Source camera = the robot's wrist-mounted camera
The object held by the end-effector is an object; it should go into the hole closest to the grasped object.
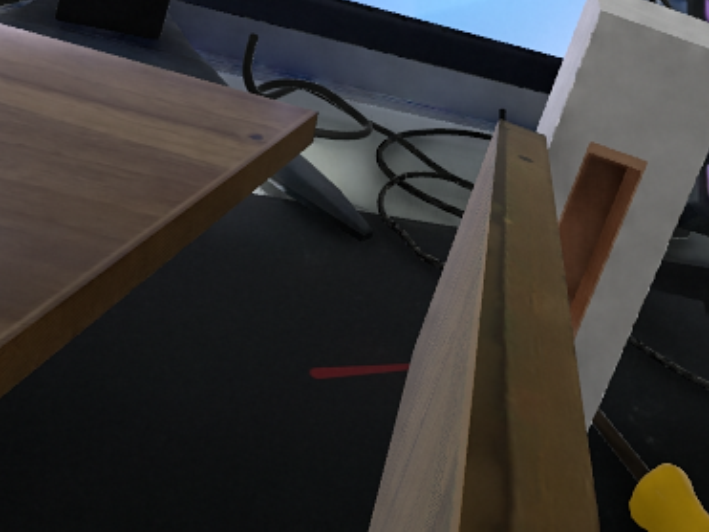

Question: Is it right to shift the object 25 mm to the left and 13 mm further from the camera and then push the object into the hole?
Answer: No. That move goes the wrong way. Tilt the object's rear end 8° further from the camera, pivoting on its leading end. Shift the object 25 mm to the right and 13 mm further from the camera. Then push it straight in.

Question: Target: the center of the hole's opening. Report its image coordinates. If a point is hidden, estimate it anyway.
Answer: [571, 269]

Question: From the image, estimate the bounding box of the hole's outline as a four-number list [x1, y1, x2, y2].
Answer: [504, 152, 641, 380]

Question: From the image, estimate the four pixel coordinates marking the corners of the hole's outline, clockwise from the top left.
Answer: [588, 152], [641, 171], [555, 380], [504, 363]

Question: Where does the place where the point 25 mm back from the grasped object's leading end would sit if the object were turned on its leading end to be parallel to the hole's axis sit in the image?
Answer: [471, 297]

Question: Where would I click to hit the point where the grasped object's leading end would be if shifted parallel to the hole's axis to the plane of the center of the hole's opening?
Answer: [482, 220]
